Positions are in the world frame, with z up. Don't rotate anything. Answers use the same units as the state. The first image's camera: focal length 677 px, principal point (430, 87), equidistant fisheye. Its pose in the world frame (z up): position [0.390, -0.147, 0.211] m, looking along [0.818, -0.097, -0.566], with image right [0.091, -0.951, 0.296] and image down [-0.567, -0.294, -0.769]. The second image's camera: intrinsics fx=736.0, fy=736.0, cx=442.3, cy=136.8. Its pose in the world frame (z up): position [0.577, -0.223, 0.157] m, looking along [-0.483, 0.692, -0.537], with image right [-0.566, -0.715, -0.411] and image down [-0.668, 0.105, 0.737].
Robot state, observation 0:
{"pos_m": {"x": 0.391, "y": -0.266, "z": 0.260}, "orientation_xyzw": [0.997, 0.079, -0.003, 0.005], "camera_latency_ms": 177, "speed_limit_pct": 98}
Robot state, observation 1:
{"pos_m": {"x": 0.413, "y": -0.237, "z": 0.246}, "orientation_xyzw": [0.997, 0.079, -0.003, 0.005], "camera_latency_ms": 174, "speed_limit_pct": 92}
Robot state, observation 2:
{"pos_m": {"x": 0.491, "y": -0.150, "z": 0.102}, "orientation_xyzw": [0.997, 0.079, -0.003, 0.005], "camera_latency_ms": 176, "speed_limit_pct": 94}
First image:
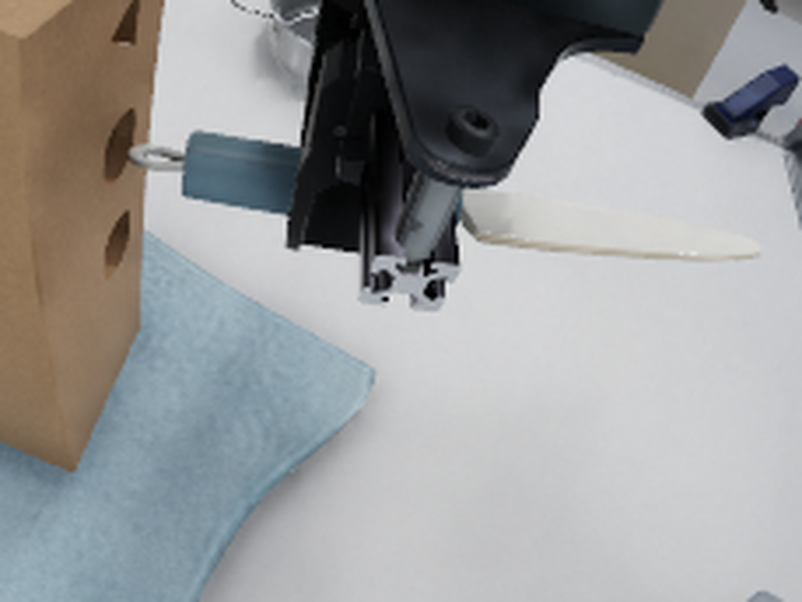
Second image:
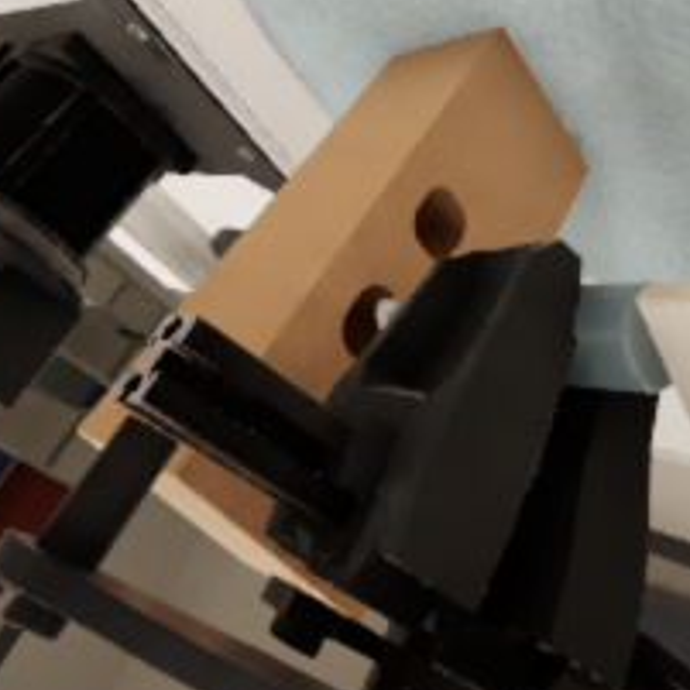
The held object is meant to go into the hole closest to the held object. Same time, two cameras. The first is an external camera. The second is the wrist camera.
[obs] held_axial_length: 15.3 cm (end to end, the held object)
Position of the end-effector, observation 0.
{"x": 0.391, "y": -0.266, "z": 0.260}

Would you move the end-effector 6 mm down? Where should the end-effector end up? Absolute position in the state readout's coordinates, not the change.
{"x": 0.491, "y": -0.150, "z": 0.096}
